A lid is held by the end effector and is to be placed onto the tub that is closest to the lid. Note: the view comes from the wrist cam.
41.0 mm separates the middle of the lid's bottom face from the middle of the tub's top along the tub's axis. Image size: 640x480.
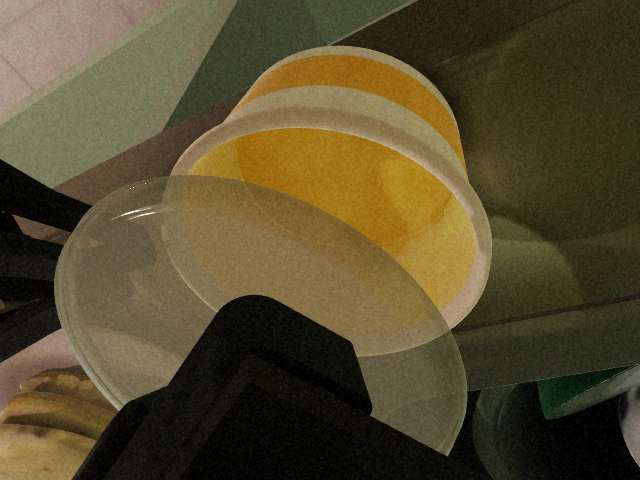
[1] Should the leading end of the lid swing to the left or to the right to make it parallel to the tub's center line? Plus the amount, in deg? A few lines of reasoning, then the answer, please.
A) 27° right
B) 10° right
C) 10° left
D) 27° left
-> Leading end at [254, 355]
10 mm back along its center line: [239, 382]
If it were straight, that would be at [244, 385]
The difference has a component of 6.5 px to the left
At about 3.79 px/mm, that's 6.5 / 3.79 = 1.7 mm
Its rear end leans asin(1.7 / 10) = 10° that way, so its leading end points to the right
Final answer: C
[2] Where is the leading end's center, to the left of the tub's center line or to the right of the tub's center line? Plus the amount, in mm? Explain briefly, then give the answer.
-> Leading end at [254, 355], tub at [320, 257]
Gap along the axis ≈ 41.0 mm
Pushed straight on, it lands at [285, 249]
Its miss has a component of 35.5 px to the left
Scale that way ≈ 3.15 px/mm
Offset = 35.5 / 3.15 = 11.3 mm
Final answer: 11.3 mm left
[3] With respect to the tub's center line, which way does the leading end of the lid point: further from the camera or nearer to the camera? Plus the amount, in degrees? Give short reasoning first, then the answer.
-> If it were straight, the lid would be seen about 57° from end-on
It's seen about 53° from end-on
Its rear end leans 57 - 53 = 4° nearer to the camera, so its leading end points further from the camera
Final answer: 4° further
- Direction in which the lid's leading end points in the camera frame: [0.32, -0.59, 0.74]
